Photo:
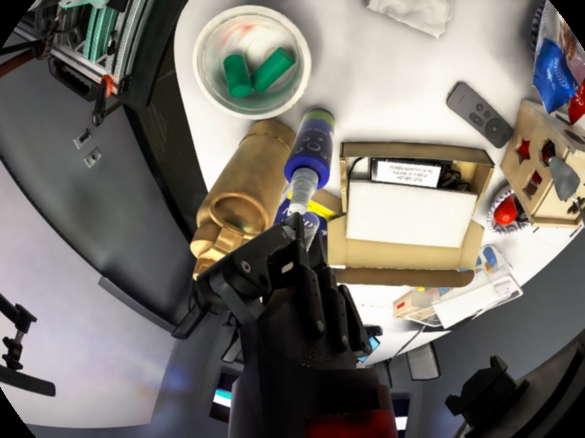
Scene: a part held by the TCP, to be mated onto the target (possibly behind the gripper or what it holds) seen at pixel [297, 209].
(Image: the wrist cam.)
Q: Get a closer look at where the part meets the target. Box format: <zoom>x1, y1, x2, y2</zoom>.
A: <zoom>250, 160, 350, 260</zoom>
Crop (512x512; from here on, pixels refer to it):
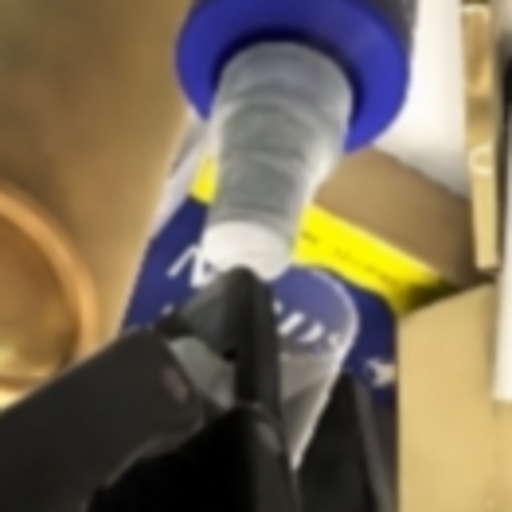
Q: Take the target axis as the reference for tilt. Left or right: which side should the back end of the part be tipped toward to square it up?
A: Right
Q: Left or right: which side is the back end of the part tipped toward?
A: Left
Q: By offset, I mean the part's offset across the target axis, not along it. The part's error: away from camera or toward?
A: Toward the camera.
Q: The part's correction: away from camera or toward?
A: Away from the camera.
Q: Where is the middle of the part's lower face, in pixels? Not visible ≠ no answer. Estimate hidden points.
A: [279, 306]
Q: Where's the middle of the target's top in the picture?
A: [246, 251]
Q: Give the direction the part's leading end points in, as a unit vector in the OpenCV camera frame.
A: [0.29, -0.73, 0.61]
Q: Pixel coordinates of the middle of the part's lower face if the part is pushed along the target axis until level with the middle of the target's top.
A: [295, 235]
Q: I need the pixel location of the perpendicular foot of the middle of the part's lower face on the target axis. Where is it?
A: [228, 321]
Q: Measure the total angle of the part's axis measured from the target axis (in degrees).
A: 5
